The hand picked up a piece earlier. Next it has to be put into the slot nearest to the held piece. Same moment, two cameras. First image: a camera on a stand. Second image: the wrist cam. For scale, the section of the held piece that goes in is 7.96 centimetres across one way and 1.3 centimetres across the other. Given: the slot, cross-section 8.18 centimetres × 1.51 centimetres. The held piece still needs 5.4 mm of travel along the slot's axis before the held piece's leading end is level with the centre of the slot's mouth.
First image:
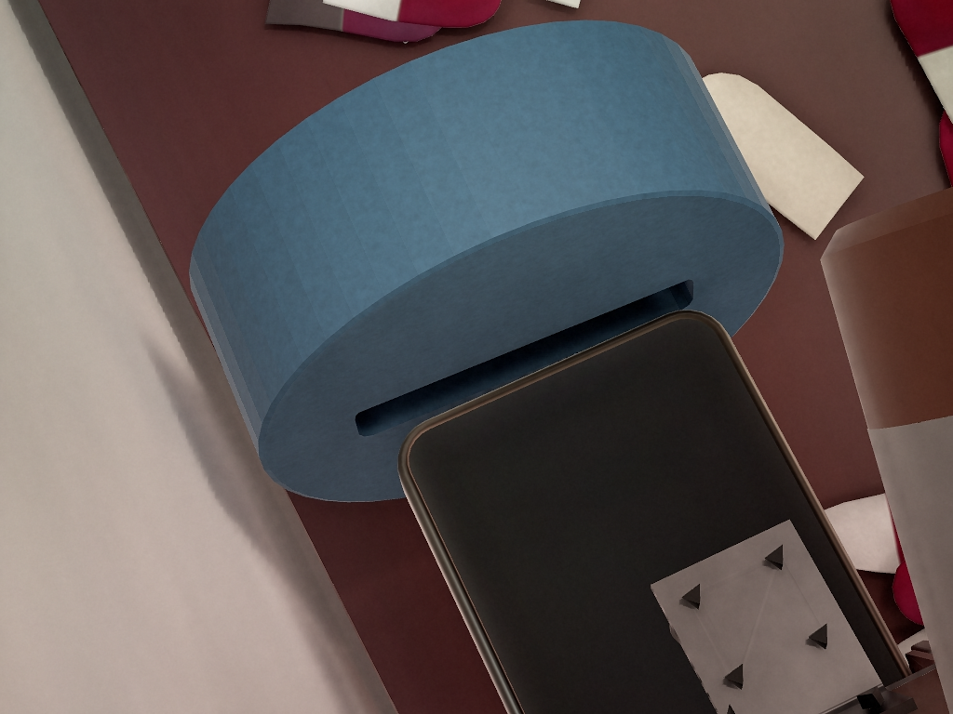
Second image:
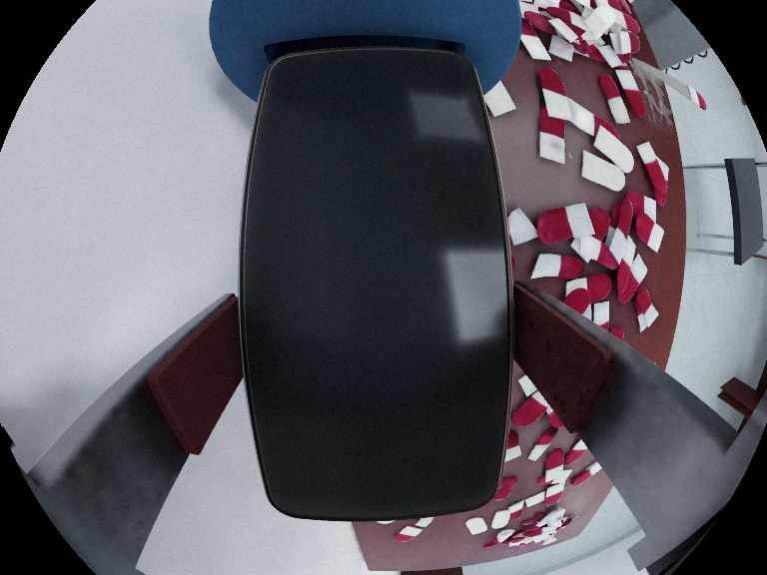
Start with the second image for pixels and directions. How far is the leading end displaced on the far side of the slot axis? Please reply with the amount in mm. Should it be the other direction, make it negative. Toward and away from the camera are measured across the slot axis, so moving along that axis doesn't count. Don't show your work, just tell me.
-0.7

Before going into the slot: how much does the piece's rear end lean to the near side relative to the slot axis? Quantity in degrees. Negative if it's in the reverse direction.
-0.7

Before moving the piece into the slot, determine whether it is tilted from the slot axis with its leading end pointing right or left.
Left

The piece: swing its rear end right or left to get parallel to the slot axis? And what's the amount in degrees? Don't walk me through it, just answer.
Left, 1.7°

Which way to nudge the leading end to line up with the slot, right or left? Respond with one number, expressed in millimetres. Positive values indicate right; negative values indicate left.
-2.7
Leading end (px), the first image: [547, 374]
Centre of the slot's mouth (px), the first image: [526, 359]
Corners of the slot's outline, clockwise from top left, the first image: [353, 414], [693, 277], [692, 305], [360, 440]
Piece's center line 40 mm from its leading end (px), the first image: [624, 527]
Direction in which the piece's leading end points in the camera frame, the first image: [-0.41, -0.83, 0.38]
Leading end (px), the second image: [370, 55]
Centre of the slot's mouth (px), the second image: [363, 48]
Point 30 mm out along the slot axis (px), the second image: [360, 97]
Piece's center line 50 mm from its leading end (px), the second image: [371, 156]
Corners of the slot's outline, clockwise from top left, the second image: [261, 45], [467, 44], [458, 68], [271, 69]
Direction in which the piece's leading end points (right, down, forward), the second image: [-0.03, -1.00, 0.04]
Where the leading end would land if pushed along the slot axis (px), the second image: [370, 47]
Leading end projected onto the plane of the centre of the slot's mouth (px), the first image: [537, 353]

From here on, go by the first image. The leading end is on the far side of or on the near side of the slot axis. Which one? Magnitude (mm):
Near side, 0.2 mm
